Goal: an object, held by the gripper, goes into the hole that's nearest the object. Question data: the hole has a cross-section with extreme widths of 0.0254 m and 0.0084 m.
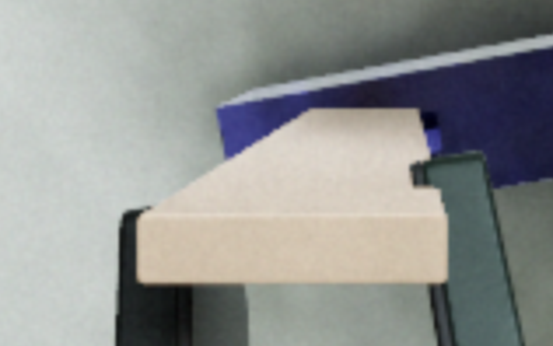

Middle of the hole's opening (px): [379, 141]
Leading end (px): [364, 120]
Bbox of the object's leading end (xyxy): [310, 108, 418, 132]
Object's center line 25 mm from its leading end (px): [358, 130]
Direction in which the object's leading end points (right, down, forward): [0.02, -0.01, 1.00]
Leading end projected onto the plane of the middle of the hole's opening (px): [365, 118]
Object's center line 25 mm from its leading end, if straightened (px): [350, 138]
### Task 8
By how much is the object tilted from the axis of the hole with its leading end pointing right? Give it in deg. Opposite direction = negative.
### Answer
-3
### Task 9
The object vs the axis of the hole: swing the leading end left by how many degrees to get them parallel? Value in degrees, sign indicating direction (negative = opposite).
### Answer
-3
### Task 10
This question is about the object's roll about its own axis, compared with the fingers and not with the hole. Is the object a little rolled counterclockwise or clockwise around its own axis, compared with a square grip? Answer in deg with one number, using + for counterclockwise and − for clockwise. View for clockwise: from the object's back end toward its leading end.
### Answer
-9
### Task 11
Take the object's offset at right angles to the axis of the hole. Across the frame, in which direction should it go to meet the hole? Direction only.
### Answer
right
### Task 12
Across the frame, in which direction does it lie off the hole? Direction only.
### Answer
left
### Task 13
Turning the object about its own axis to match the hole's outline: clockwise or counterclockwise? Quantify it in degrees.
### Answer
10° counterclockwise
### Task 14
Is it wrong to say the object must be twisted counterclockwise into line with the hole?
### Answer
No
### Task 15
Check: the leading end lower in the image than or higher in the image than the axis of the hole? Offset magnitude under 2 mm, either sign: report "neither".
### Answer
Higher
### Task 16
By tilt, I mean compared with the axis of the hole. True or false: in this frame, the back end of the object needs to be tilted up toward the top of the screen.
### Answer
False
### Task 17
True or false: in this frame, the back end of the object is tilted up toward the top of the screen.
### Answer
True
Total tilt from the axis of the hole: 5°
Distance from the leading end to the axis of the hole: 5.5 mm
